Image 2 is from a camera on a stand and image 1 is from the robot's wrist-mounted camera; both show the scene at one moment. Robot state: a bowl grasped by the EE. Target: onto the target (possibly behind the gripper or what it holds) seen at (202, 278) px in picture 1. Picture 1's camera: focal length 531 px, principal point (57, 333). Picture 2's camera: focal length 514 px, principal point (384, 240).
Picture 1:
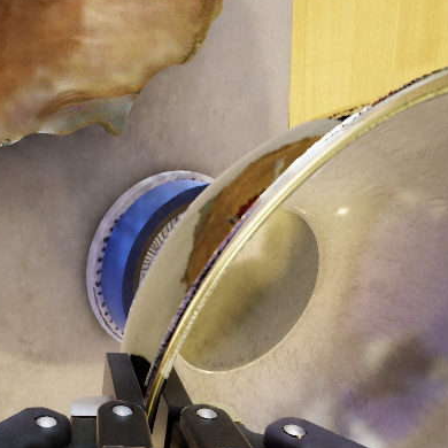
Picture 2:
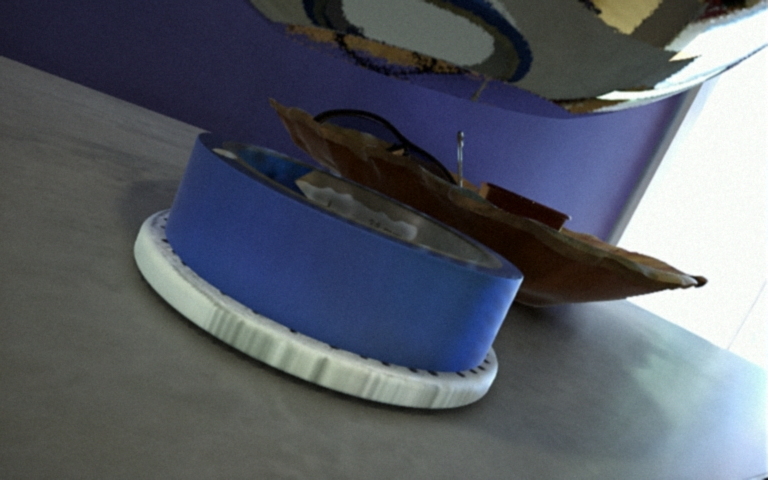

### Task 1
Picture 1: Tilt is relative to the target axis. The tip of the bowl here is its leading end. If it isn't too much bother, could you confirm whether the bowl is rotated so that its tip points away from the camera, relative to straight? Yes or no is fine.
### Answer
No

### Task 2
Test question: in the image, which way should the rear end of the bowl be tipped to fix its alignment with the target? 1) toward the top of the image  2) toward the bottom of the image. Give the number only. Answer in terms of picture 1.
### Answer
1

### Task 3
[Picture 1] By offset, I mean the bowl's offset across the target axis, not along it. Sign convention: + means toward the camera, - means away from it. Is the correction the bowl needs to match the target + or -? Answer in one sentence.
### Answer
The correction is -.

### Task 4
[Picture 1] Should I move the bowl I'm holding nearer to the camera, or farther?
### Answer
I should move it farther.

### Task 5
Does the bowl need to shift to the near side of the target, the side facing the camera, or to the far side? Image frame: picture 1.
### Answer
far
